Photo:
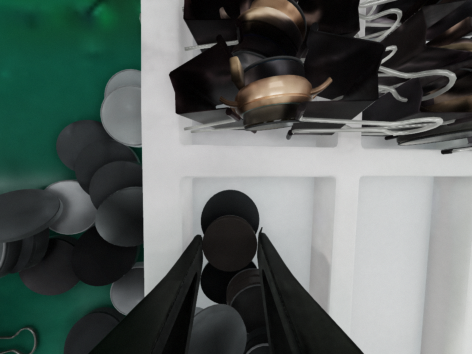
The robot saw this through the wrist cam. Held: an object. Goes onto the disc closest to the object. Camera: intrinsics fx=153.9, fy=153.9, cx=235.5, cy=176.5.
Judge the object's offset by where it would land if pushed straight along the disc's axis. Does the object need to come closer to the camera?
Yes.
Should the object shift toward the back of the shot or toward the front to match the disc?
Toward the front
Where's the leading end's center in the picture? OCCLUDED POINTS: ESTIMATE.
(230, 240)
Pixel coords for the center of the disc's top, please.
(230, 220)
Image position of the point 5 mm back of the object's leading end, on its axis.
(229, 243)
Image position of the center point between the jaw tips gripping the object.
(230, 240)
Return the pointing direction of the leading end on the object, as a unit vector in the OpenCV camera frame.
[-0.01, -0.05, 1.00]
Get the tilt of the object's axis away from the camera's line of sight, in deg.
25
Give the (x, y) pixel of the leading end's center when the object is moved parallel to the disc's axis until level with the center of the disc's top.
(229, 238)
